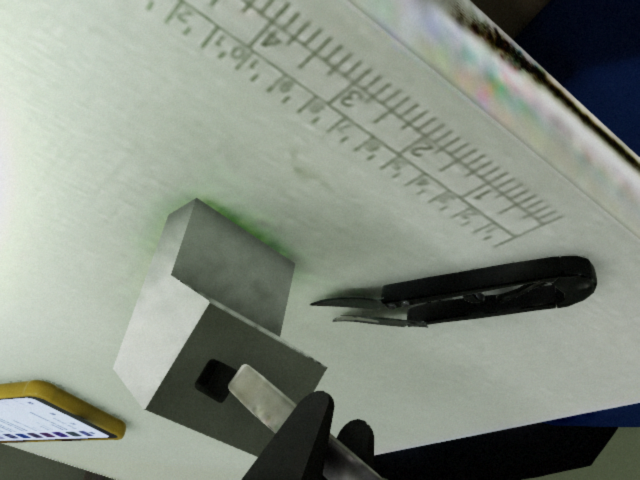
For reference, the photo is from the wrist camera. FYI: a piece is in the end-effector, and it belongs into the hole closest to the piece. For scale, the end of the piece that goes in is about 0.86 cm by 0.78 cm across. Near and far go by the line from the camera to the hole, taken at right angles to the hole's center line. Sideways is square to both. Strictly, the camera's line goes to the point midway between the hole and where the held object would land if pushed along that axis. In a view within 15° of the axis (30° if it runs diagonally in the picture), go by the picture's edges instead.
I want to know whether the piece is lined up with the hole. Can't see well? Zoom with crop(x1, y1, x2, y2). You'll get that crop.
crop(150, 270, 330, 450)
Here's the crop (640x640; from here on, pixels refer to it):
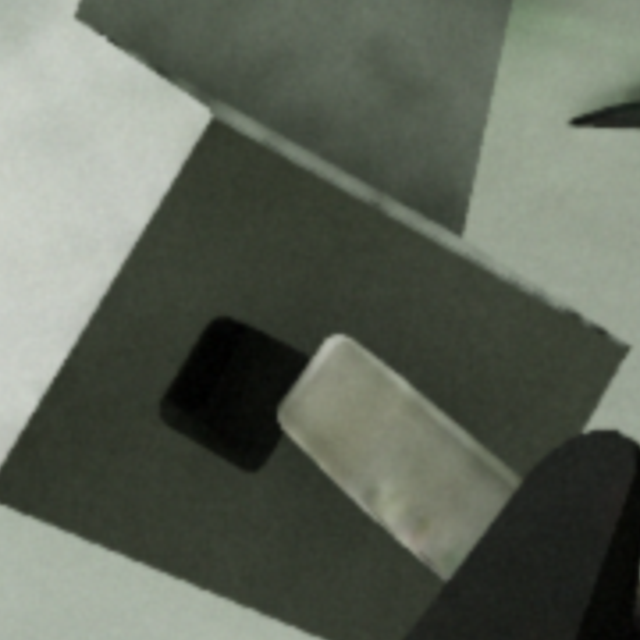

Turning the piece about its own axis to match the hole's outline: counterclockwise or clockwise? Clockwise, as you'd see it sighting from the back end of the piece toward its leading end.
Counterclockwise

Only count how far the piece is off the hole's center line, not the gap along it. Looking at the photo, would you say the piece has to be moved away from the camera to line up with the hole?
Yes

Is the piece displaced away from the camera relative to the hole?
No
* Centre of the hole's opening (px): (237, 393)
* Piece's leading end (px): (314, 380)
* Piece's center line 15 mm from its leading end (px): (409, 463)
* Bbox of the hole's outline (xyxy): [160, 317, 315, 472]
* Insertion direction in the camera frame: [-0.52, -0.17, 0.84]
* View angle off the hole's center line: 32°
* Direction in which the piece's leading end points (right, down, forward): [-0.51, -0.17, 0.85]
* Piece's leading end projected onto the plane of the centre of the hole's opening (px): (232, 310)
